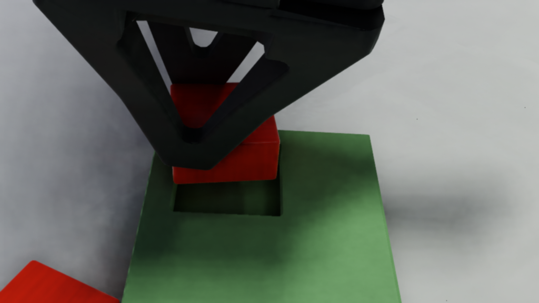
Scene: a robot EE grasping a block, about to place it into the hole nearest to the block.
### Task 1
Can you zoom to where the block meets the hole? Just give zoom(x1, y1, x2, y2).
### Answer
zoom(70, 40, 320, 290)
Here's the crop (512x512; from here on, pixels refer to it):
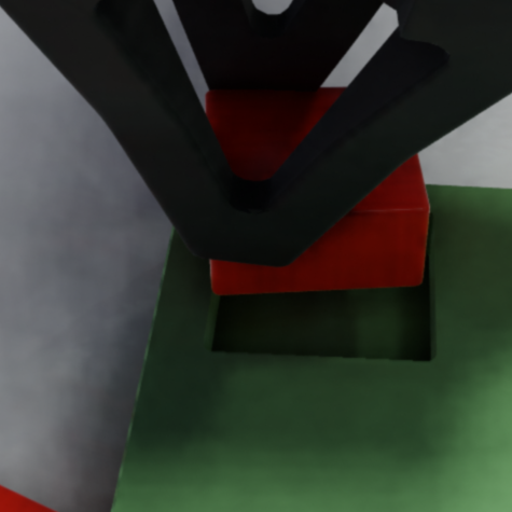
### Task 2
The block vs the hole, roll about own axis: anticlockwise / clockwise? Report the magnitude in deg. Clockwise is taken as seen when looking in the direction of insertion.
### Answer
8° anticlockwise
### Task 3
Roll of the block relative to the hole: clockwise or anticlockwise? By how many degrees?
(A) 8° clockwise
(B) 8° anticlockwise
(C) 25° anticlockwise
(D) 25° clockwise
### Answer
B
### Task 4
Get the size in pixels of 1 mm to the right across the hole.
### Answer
6.4
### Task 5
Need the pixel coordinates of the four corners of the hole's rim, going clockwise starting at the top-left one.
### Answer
[227, 199], [433, 210], [436, 361], [201, 350]
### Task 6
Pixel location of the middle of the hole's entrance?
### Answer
[325, 275]
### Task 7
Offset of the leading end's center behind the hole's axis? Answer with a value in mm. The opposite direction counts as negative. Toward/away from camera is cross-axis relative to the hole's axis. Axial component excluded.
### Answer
7.6
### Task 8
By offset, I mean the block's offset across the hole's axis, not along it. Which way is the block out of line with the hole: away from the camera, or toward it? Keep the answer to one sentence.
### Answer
It is out of line away from the camera.
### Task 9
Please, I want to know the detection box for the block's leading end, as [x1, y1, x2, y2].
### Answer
[208, 158, 424, 298]
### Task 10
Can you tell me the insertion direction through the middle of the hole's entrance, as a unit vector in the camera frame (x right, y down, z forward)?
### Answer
[-0.07, 0.75, 0.66]
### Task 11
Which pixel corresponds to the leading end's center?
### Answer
[311, 223]
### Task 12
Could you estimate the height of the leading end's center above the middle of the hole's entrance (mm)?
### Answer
4.1
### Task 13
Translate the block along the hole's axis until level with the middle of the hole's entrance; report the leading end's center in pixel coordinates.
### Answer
[310, 242]
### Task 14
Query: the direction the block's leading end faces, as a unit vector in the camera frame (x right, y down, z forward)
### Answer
[-0.06, 0.75, 0.66]
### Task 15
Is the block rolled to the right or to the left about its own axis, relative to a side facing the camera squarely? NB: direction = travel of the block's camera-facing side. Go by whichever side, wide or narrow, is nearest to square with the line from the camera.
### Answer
Right
